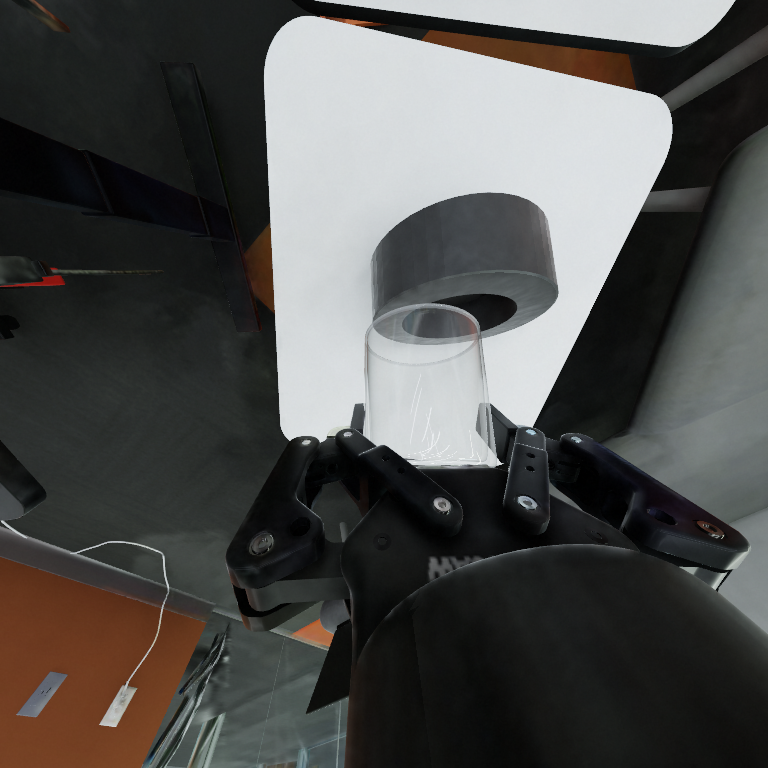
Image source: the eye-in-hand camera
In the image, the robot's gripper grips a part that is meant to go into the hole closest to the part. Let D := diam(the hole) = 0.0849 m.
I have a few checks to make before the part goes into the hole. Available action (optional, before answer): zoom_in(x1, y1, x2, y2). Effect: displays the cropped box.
zoom_in(220, 190, 580, 550)
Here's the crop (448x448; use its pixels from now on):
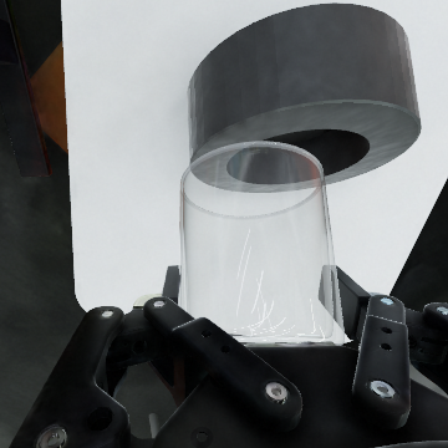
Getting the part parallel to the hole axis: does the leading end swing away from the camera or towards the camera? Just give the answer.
towards
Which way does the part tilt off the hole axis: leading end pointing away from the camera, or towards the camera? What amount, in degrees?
14 degrees away
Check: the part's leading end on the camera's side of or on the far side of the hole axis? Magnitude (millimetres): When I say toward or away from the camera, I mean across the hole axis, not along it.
18 mm to the camera's side
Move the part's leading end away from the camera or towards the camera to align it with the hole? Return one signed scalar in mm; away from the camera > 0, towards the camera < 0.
+18
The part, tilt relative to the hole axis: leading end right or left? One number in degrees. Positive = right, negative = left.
-1
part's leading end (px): [249, 186]
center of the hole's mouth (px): [293, 163]
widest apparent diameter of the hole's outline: 145 px
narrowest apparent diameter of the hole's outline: 50 px
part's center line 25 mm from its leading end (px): [251, 225]
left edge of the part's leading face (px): [183, 195]
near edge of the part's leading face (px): [239, 142]
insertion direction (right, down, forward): [-0.04, -0.99, 0.13]
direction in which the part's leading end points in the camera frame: [0.01, -0.94, 0.35]
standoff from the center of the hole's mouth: 18 mm
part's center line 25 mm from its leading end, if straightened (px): [252, 228]
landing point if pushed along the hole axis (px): [247, 158]
